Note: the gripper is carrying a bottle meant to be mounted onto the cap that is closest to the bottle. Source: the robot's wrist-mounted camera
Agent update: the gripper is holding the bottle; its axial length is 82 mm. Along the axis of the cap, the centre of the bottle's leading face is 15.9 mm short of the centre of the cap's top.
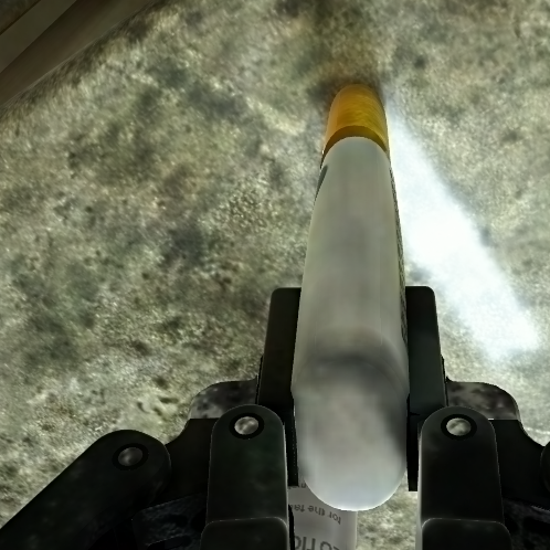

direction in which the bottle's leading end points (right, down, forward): [0.06, -0.53, 0.85]
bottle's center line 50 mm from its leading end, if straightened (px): [353, 321]
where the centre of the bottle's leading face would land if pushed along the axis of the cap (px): [358, 175]
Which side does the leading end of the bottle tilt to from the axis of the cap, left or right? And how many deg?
0.0°
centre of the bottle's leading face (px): [357, 204]
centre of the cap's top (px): [356, 189]
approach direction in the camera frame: [0.06, -0.51, 0.86]
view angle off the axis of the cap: 28.3°
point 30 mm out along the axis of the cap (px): [354, 247]
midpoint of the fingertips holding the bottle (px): [352, 324]
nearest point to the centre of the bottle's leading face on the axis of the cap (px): [355, 218]
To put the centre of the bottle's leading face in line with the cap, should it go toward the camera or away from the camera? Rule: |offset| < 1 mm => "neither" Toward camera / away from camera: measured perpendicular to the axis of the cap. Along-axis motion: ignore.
away
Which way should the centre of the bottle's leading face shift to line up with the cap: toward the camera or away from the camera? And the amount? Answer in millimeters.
away, 4.2 mm
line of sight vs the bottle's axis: 30.2°
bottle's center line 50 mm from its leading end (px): [353, 324]
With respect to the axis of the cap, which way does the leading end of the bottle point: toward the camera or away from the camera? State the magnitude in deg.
toward, 0.9°
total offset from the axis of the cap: 4.3 mm
